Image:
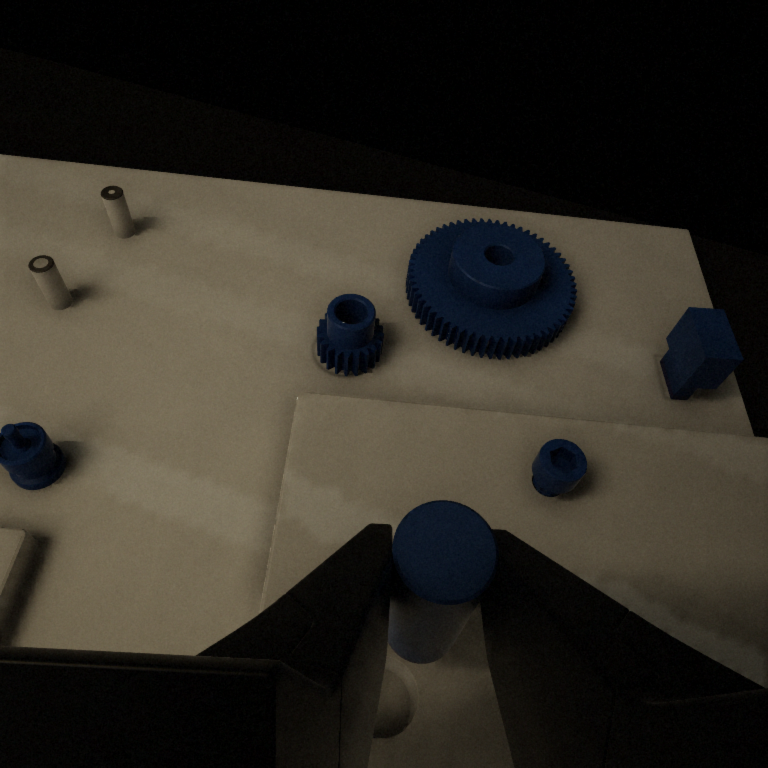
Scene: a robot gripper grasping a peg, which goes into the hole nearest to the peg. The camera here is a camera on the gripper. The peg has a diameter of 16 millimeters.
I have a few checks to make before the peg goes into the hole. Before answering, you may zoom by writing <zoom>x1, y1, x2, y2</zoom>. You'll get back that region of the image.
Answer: <zoom>250, 418, 600, 768</zoom>
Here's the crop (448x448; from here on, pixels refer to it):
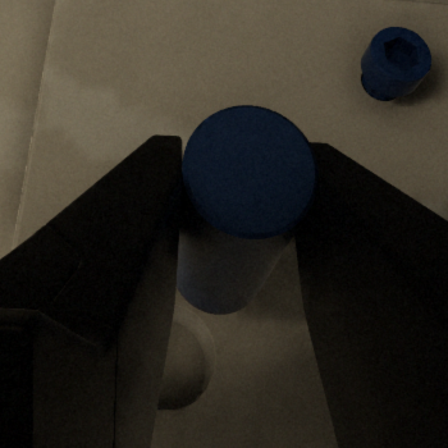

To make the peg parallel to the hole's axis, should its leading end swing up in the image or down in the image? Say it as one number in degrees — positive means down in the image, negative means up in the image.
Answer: 1

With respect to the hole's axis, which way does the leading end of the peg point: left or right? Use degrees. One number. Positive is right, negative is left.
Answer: 3

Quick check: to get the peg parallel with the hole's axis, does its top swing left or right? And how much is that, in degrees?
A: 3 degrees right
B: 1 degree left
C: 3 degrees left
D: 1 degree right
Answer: A

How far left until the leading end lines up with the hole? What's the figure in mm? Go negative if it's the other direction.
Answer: 7.0

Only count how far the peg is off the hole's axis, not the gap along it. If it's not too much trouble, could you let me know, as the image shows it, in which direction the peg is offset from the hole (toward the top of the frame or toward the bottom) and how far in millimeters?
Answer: Toward the top of the frame, 11.6 mm

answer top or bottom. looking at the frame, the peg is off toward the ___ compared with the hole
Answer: top
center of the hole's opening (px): (168, 355)
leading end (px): (217, 263)
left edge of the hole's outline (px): (120, 355)
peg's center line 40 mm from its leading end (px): (242, 191)
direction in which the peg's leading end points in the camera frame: [-0.03, 0.55, 0.83]

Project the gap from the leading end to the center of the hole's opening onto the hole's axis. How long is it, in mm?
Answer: Can't tell exactly from nearly end-on: about 6 to 23 mm. A side view would settle it.
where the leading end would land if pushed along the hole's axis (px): (205, 287)
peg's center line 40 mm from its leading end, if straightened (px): (258, 186)
